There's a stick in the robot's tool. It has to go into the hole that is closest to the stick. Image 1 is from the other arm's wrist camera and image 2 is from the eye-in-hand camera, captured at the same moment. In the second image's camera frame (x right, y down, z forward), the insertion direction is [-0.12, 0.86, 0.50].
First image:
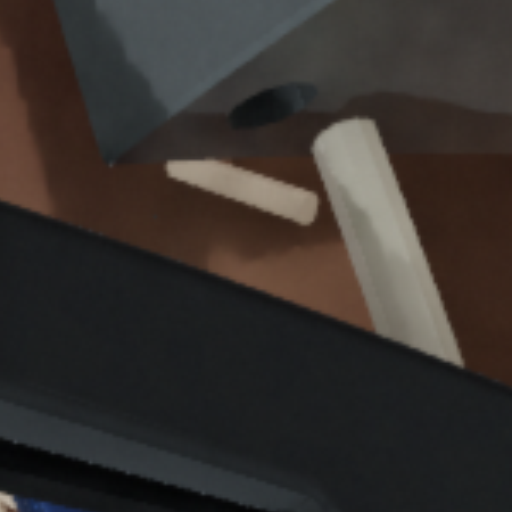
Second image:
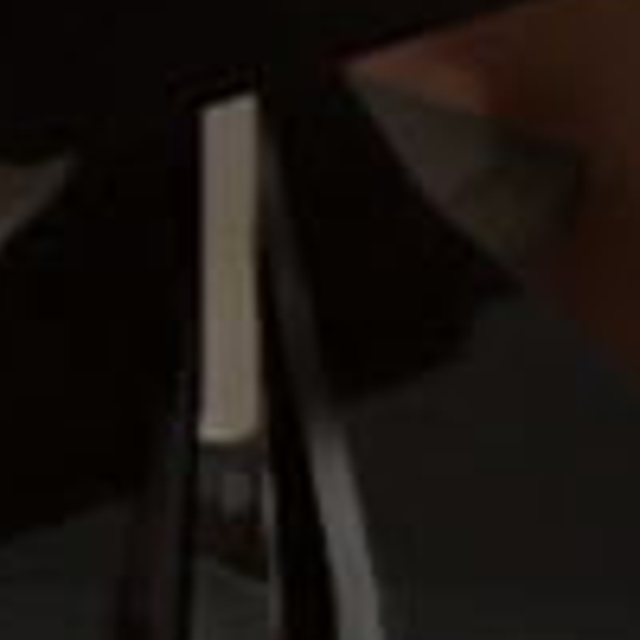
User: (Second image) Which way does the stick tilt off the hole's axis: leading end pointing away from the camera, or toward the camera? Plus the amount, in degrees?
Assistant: Away, 3 deg

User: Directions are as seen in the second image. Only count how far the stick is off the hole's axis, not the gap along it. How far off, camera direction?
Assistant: 4.1 mm too far from the camera.

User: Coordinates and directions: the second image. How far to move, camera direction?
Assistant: 4.1 mm toward the camera.
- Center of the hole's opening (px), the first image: (271, 106)
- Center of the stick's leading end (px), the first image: (342, 135)
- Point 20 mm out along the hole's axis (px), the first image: (375, 420)
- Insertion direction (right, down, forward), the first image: [-0.30, -0.95, -0.06]
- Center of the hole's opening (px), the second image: (208, 489)
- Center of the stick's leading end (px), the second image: (220, 426)
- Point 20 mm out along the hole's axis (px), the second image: (252, 255)
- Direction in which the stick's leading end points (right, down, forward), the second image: [0.02, 0.85, 0.53]
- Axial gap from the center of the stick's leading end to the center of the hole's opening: 2.5 mm
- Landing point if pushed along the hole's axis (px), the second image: (215, 454)
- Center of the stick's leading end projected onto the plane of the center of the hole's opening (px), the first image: (329, 98)

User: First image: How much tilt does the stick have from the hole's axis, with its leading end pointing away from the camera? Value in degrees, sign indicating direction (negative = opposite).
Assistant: 8

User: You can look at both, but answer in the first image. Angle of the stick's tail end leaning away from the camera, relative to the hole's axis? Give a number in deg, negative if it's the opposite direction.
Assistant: -8
